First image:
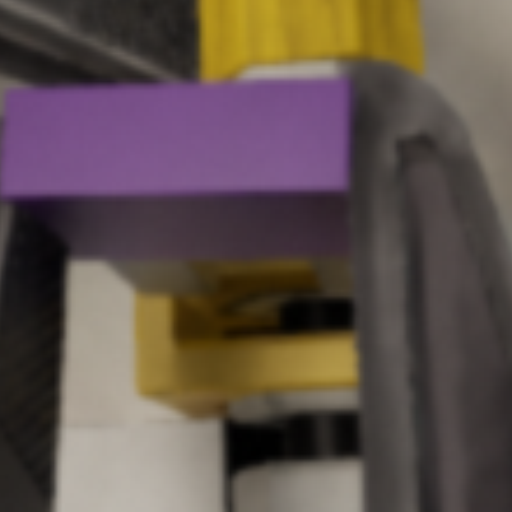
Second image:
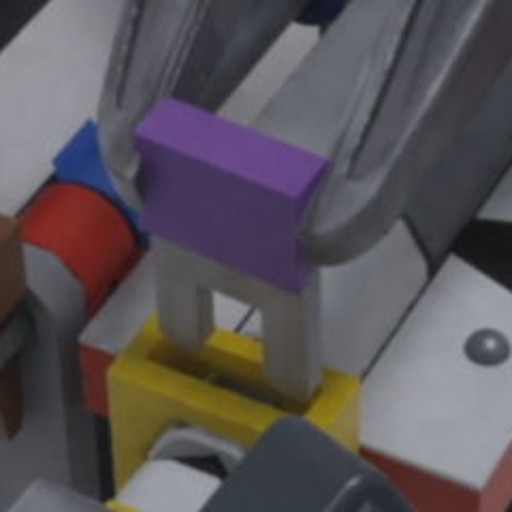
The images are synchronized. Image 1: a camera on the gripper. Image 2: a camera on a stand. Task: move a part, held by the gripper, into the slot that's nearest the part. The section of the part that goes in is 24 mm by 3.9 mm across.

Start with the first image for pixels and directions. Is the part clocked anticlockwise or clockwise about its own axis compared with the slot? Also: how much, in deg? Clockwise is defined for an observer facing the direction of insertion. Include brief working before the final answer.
Across its leading end, its midline runs from (156, 283) to (405, 280)
Matched to the slot, that would run from (156, 290) to (404, 273)
So it's rolled about 3° clockwise
Answer: clockwise, 3°
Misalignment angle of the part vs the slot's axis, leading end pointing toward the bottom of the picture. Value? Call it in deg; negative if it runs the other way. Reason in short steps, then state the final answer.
Leading end at (278, 281)
30 mm back along its center line: (210, 189)
If it were straight, that would be at (217, 213)
The difference has a component of 24.6 px toward the top of the picture
At about 13.38 px/mm, that's 24.6 / 13.38 = 1.8 mm
Its back end leans asin(1.8 / 30) = 3° that way, so its leading end points toward the bottom of the picture
Answer: 3
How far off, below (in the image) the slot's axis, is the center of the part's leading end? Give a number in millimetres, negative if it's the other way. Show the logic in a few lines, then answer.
Leading end at (278, 281), slot at (306, 305)
Gap along the axis ≈ 3.4 mm
Pushed straight in, it lands at (284, 288)
Its miss has a component of 18.6 px toward the top of the picture
Scale that way ≈ 10.91 px/mm
Offset = 18.6 / 10.91 = 1.7 mm
Answer: -1.7
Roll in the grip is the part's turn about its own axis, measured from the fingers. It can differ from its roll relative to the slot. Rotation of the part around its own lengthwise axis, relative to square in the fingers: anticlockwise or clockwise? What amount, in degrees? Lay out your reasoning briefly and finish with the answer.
Across its leading end, its midline runs from (156, 283) to (405, 280)
Square in the fingers, that would run from (156, 295) to (404, 267)
So it's rolled about 6° clockwise
Answer: clockwise, 6°
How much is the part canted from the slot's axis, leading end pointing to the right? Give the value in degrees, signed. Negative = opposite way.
1
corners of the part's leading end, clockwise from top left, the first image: (156, 268), (405, 265), (405, 295), (155, 297)
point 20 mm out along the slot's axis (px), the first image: (272, 267)
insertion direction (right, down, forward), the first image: [0.19, 0.24, 0.95]
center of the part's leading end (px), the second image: (239, 368)
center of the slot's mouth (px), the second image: (233, 373)
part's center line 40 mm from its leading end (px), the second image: (229, 159)
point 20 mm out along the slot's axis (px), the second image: (230, 267)
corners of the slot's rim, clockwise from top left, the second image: (166, 329), (324, 387), (303, 417), (144, 358)
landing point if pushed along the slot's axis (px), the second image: (239, 385)
